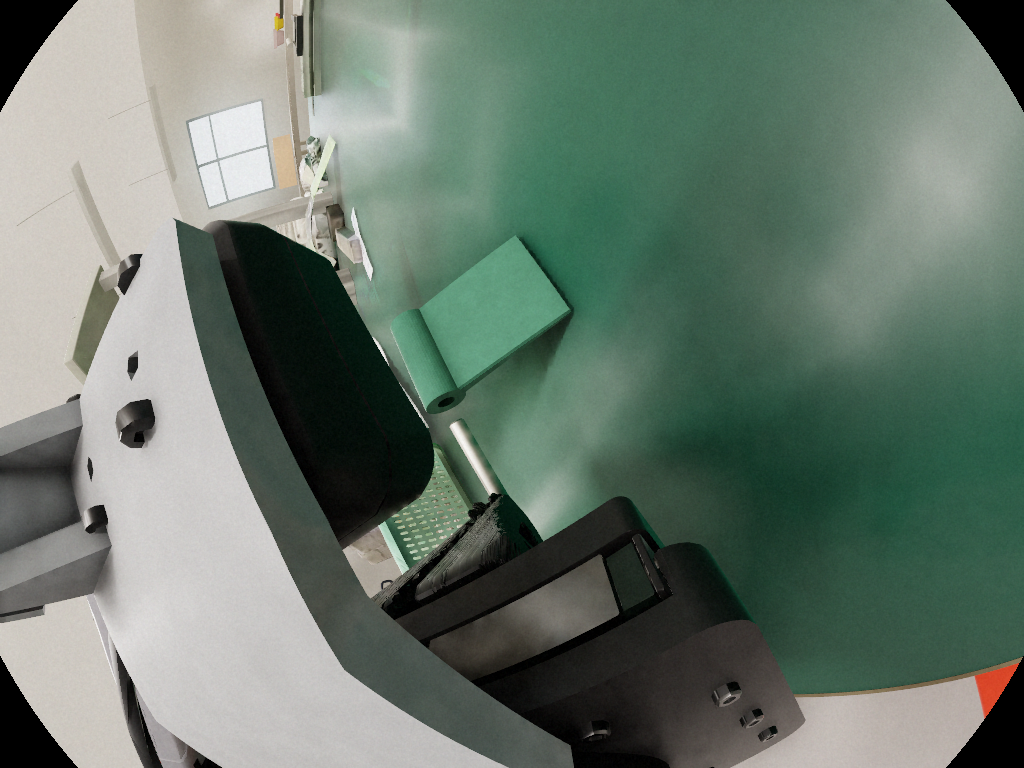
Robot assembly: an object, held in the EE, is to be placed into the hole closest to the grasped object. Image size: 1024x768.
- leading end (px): [455, 421]
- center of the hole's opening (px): [446, 402]
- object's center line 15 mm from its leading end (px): [475, 456]
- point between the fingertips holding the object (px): [505, 511]
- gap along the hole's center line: 6 mm
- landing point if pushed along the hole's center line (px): [449, 407]

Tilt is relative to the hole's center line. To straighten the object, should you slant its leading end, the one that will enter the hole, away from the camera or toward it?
away

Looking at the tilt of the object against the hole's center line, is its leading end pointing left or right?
left

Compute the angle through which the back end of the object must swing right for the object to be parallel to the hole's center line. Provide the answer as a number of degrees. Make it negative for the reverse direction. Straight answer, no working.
-4

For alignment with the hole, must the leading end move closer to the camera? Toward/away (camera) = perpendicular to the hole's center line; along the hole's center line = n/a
yes

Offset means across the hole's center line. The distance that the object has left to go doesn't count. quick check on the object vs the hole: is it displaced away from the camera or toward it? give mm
away from the camera, 6 mm
